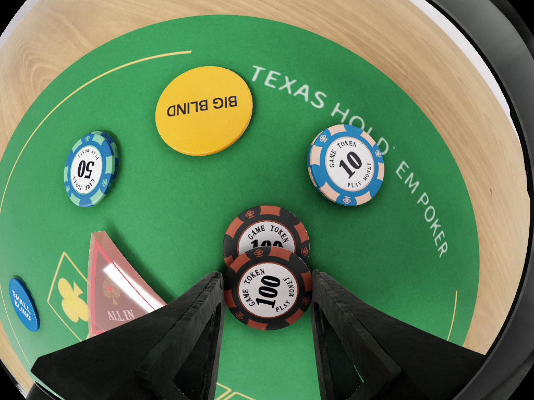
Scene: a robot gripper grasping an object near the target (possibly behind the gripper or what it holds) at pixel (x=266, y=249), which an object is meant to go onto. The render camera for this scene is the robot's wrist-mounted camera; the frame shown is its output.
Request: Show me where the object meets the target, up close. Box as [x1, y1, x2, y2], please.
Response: [130, 130, 400, 400]
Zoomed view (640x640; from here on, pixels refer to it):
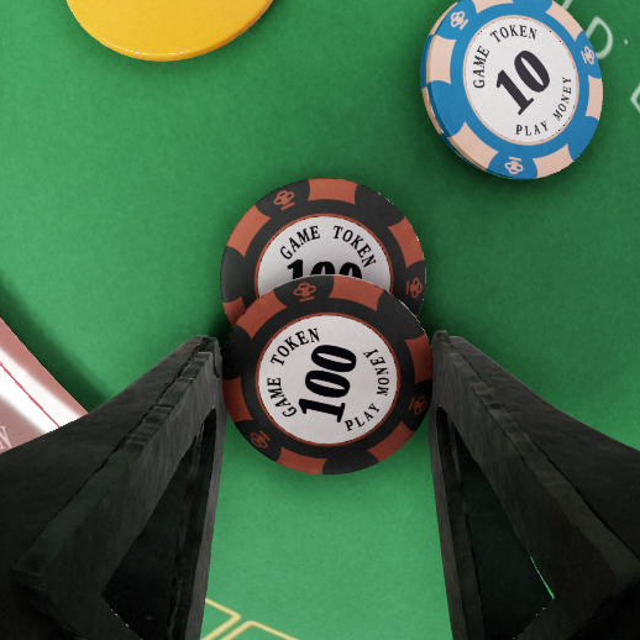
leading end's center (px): [327, 377]
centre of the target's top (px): [324, 283]
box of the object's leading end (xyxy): [223, 273, 432, 468]
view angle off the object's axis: 17.4°
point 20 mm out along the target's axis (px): [334, 310]
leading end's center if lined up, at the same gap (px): [326, 287]
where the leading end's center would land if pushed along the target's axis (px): [326, 369]
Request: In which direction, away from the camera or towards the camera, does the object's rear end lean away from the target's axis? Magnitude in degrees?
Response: towards, 5.9°
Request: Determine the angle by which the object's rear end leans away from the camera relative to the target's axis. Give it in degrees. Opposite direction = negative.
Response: -5.9
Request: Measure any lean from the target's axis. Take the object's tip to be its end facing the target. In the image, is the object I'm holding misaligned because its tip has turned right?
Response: Yes
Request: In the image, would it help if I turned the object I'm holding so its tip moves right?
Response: No
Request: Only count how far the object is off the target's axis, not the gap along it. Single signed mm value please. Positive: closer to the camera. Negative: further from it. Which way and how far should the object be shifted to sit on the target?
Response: 17.1
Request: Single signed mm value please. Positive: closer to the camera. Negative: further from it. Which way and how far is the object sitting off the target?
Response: -17.1
